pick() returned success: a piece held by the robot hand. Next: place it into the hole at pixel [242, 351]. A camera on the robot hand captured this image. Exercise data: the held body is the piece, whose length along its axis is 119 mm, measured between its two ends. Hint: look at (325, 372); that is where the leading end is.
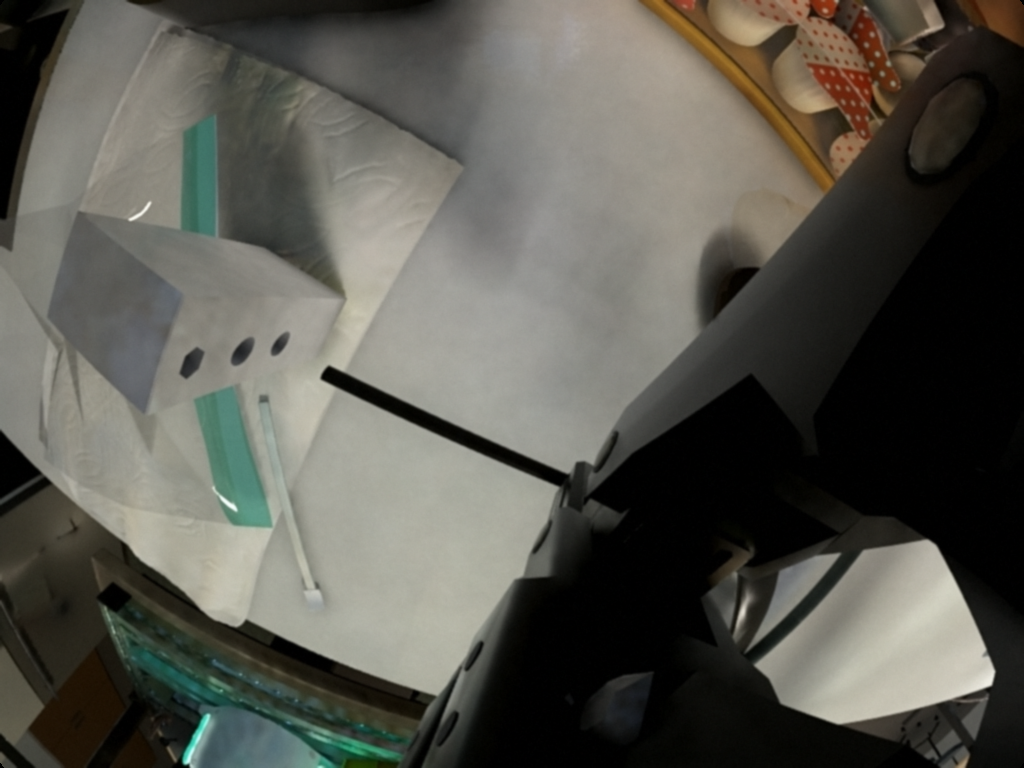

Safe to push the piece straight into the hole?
Not yet. Swing the piece's back end 6° toward the bottom of the picture, pivoting on its leading end. Move the piece 7 mm toward the bottom of the picture and 3 mm to the far side. Then push it straight in.

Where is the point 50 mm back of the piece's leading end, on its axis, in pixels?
(523, 463)

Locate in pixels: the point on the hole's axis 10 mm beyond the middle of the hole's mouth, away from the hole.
(273, 372)

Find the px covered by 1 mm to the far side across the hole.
1.7

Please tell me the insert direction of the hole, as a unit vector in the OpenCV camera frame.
[-0.85, -0.51, -0.12]

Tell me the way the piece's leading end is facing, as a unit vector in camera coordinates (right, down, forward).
[-0.89, -0.42, -0.15]

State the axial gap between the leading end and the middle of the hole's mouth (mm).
22 mm

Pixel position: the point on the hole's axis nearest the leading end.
(313, 398)

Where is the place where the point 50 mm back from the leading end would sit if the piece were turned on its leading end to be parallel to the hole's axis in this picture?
(513, 483)

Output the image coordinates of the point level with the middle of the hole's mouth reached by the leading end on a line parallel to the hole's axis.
(253, 325)
